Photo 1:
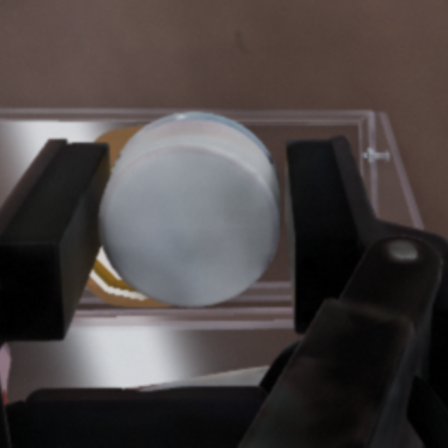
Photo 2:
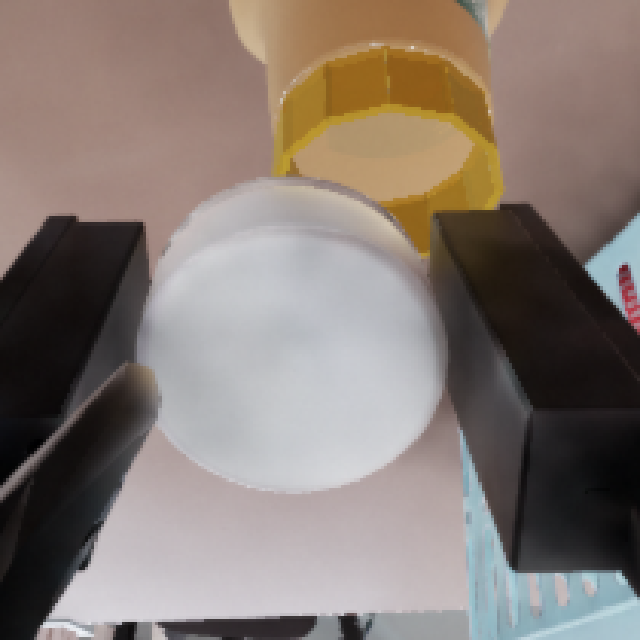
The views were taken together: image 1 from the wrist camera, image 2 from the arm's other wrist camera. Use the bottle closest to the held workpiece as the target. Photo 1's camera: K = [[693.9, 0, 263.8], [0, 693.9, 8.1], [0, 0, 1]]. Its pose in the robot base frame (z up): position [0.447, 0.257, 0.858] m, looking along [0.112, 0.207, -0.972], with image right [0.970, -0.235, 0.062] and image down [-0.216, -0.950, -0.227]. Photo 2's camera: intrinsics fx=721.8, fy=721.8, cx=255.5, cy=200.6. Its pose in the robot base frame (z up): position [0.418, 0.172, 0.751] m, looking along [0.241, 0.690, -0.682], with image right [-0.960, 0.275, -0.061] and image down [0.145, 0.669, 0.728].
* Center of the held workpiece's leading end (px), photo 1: (195, 190)
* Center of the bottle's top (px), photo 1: (141, 227)
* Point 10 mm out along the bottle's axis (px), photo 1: (136, 231)
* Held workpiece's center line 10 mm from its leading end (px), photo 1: (191, 212)
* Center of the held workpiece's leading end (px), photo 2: (289, 303)
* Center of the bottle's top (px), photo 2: (385, 193)
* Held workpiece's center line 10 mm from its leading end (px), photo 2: (290, 341)
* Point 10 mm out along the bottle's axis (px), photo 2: (389, 246)
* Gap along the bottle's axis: 13.3 mm
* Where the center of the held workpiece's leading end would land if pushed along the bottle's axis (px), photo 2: (291, 233)
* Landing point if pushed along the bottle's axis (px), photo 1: (197, 188)
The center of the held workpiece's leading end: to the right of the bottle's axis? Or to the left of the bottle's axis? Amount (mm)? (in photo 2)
14.1 mm left
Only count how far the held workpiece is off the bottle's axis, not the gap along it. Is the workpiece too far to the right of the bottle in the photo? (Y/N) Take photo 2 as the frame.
N
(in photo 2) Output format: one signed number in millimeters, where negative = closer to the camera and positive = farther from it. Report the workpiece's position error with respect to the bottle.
8.5
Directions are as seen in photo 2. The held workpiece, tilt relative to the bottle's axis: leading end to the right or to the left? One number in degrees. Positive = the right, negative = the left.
-4
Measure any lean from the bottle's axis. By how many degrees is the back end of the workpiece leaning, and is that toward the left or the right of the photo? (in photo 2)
4°, toward the right.
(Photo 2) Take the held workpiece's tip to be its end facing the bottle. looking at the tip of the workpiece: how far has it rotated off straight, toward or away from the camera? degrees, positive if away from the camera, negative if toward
+26°
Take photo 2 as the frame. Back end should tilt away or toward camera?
away
